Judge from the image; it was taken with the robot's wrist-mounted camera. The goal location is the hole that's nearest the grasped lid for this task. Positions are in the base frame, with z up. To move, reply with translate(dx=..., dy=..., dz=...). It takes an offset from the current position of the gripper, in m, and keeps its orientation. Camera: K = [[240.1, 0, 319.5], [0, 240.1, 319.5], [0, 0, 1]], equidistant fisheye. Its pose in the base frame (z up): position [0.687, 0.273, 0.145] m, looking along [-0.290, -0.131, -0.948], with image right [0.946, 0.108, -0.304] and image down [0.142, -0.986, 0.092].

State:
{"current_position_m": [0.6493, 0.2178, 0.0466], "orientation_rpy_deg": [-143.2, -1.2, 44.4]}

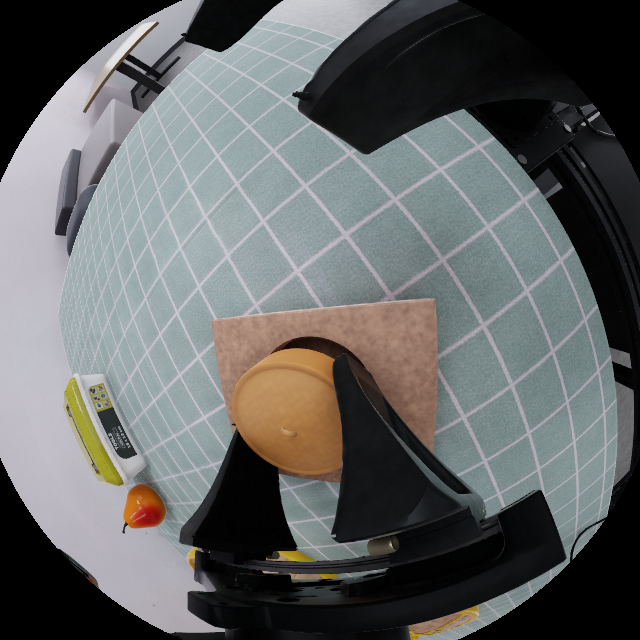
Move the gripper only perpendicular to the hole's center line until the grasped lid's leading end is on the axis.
translate(dx=0.0024, dy=0.0035, dz=0.0000)
